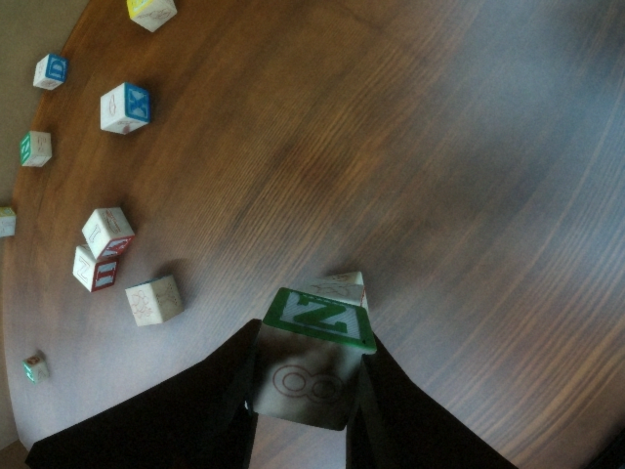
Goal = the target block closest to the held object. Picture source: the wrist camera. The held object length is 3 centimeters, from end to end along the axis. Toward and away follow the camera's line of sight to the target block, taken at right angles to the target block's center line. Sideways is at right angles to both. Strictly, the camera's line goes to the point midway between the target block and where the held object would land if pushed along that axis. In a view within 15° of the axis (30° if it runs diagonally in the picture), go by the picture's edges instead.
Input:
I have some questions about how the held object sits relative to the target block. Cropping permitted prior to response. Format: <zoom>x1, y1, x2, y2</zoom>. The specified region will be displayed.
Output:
<zoom>210, 240, 420, 450</zoom>
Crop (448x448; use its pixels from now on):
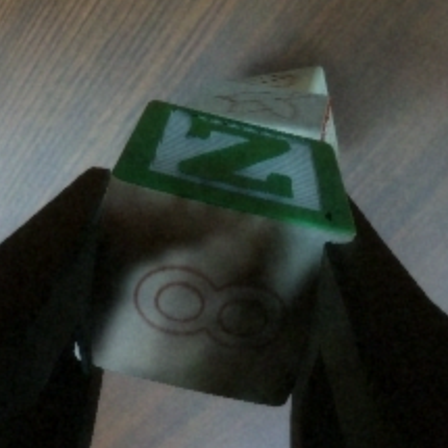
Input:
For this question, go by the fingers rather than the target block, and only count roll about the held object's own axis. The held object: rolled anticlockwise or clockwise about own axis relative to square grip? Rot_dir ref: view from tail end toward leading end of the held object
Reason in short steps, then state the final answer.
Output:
Across its leading end, its midline runs from [131, 179] to [306, 222]
Square in the fingers, that would run from [129, 191] to [309, 209]
So it's rolled about 9° clockwise
So: clockwise
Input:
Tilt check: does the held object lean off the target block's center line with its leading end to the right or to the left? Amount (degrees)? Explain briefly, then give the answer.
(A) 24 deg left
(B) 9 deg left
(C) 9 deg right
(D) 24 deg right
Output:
Leading end at [219, 201]
30 mm back along its center line: [205, 305]
If it were straight, that would be at [166, 296]
The difference has a component of 38.3 px to the right
At about 7.97 px/mm, that's 38.3 / 7.97 = 4.8 mm
Its tail end leans asin(4.8 / 30) = 9° that way, so its leading end points to the left
So: B
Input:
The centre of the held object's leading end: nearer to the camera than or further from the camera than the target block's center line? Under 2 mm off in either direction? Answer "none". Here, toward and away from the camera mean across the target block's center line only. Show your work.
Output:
Leading end at [219, 201], target block at [243, 185]
Gap along the axis ≈ 31.6 mm
Pushed straight on, it lands at [252, 140]
Its miss has a component of 43.9 px nearer to the camera
Scale that way ≈ 4.28 px/mm
Offset = 43.9 / 4.28 = 10.3 mm
So: nearer
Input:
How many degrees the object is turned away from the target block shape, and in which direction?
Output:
9° clockwise
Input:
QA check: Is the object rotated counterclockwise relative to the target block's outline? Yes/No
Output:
No
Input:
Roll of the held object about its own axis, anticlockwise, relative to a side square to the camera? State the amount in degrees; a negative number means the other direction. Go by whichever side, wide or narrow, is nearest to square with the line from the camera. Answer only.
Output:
-7
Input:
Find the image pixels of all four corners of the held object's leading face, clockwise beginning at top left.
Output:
[150, 96], [333, 142], [281, 292], [115, 252]
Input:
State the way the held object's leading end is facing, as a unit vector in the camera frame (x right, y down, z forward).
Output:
[0.06, -0.14, 0.99]
